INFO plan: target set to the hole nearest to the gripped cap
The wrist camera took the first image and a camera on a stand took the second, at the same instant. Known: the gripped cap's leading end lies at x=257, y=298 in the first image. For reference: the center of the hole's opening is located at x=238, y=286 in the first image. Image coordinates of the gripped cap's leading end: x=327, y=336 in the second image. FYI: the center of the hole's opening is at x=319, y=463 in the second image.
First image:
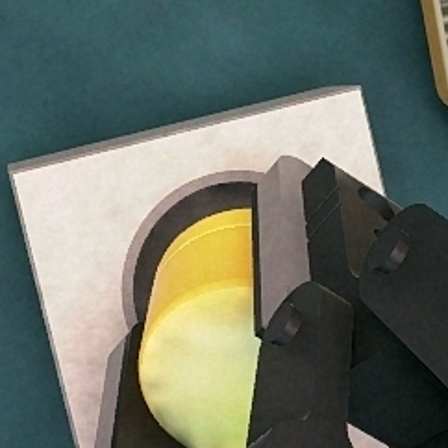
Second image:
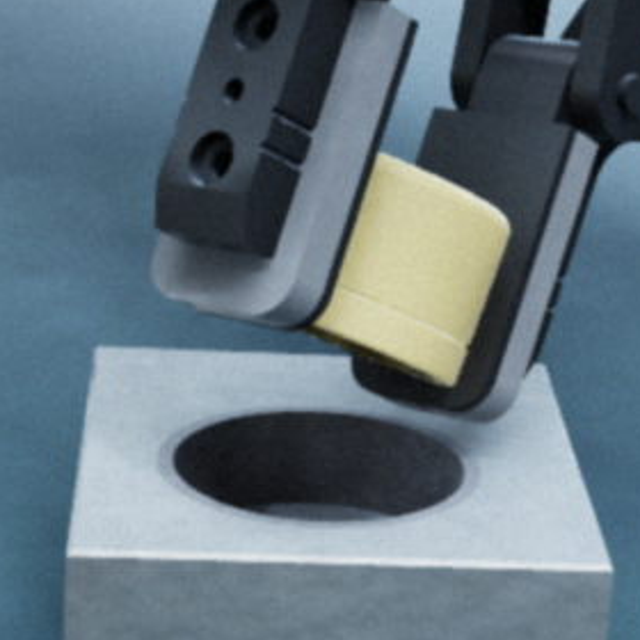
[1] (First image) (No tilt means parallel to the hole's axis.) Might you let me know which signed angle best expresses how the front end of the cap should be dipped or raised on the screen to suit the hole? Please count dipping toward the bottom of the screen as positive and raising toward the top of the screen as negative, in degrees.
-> +24°
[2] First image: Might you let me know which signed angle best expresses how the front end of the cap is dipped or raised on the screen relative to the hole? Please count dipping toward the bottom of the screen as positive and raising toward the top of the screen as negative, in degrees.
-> -24°
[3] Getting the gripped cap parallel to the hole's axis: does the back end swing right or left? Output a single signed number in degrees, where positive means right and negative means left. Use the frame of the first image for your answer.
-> +15
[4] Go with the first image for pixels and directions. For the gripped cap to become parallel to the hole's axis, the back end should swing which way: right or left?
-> Right
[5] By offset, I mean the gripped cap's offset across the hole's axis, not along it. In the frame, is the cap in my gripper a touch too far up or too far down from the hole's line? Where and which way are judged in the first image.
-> up
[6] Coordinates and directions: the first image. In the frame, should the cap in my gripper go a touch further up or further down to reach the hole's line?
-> down
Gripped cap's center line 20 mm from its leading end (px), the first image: x=247, y=378
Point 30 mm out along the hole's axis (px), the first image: x=277, y=318
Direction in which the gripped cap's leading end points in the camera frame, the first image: [0.09, -0.41, 0.91]
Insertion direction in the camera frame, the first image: [-0.18, -0.01, 0.98]
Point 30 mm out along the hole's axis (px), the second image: x=334, y=226
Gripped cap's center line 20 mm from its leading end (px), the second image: x=391, y=181
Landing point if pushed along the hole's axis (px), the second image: x=319, y=465
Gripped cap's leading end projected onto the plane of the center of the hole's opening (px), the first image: x=237, y=283
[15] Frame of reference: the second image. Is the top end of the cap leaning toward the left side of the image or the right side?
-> Right side
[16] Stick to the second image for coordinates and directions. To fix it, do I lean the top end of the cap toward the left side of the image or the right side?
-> Left side
